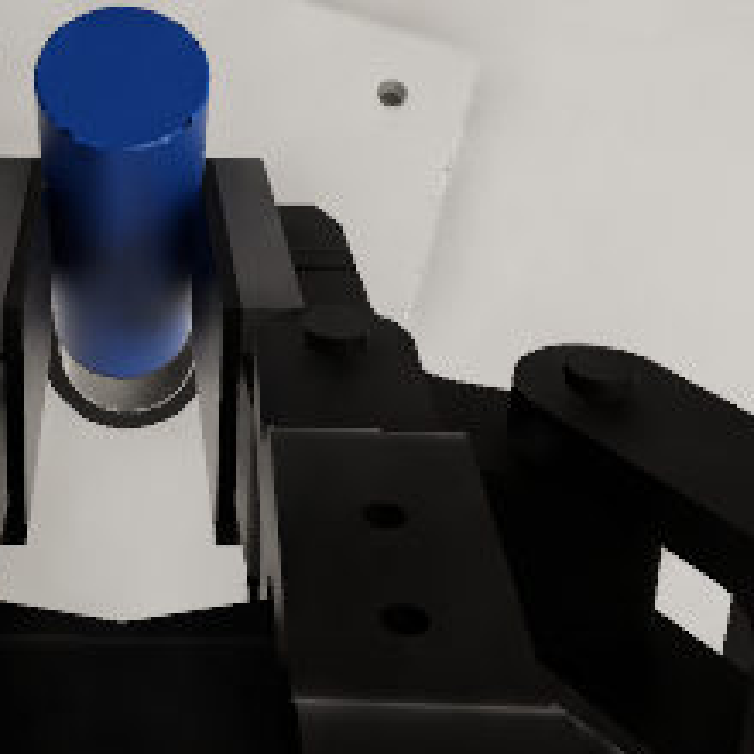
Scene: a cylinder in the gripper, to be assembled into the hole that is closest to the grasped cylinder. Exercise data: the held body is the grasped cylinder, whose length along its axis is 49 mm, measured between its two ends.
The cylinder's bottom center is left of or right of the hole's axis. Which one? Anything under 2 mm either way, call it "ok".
ok

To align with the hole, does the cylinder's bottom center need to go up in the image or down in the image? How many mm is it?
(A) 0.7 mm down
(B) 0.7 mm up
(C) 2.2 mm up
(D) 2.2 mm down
C

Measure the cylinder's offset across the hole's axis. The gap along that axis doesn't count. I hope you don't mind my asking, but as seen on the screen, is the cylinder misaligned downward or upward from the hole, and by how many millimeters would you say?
Downward, 2.2 mm

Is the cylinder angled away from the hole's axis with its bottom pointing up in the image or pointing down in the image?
Down

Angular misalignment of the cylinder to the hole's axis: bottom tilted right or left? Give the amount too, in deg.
1 degree left

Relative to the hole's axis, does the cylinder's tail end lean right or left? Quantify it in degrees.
1 degree right
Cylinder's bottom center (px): (123, 316)
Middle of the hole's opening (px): (128, 345)
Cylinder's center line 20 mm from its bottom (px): (122, 232)
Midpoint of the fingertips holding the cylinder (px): (122, 273)
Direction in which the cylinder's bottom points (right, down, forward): [0.00, 0.58, 0.81]
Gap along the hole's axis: 20.8 mm
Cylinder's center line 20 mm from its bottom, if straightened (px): (120, 263)
